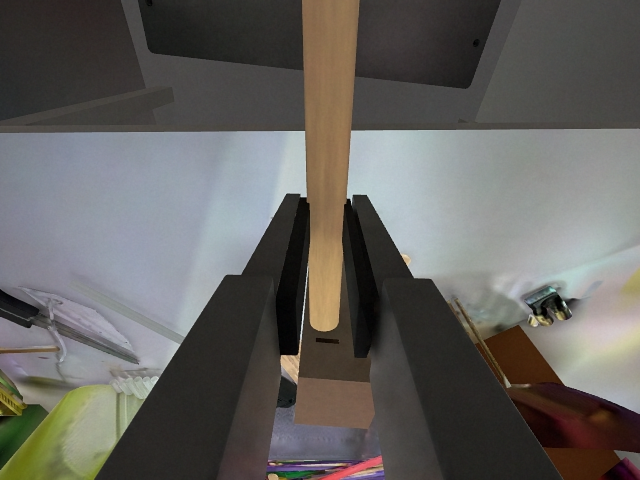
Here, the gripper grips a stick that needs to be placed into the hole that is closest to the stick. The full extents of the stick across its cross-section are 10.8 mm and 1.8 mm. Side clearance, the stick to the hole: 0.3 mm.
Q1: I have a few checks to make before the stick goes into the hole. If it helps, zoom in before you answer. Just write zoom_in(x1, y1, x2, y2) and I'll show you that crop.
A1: zoom_in(210, 210, 420, 420)
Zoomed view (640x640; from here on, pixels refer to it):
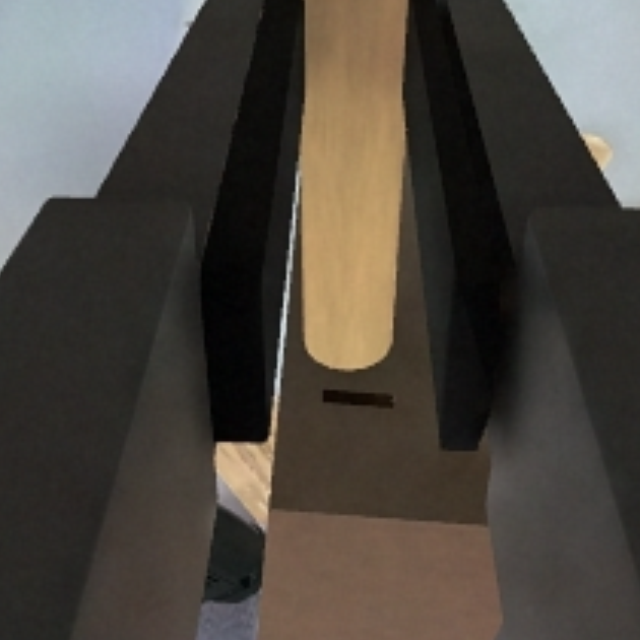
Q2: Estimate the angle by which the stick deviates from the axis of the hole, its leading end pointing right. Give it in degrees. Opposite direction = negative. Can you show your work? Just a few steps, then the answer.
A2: Leading end at [347, 365]
50 mm back along its center line: [354, 20]
If it were straight, that would be at [401, 24]
The difference has a component of 46.8 px left
At about 10.7 px/mm, that's 46.8 / 10.7 = 4.4 mm
Its back end leans asin(4.4 / 50) = 5° that way, so its leading end points right
=> 5
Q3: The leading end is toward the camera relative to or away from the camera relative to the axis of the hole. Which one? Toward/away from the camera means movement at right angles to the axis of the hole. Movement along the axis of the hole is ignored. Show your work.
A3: Leading end at [347, 365], hole at [358, 398]
Gap along the axis ≈ 26.1 mm
Pushed straight in, it lands at [329, 480]
Its miss has a component of 86.1 px toward the camera
Scale that way ≈ 5.93 px/mm
Offset = 86.1 / 5.93 = 14.5 mm
=> Toward
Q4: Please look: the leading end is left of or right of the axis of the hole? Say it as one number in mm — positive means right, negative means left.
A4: -2.3
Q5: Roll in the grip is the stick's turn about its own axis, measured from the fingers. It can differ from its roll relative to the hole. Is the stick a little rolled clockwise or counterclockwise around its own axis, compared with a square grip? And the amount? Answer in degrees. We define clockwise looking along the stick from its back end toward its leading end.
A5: 0 degrees
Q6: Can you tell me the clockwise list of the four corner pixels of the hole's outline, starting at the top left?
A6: [322, 389], [393, 395], [394, 408], [322, 402]
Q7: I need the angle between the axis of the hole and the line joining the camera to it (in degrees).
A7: 36 degrees
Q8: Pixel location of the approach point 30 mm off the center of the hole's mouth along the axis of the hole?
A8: [381, 265]
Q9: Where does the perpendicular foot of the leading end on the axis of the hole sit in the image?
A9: [378, 284]
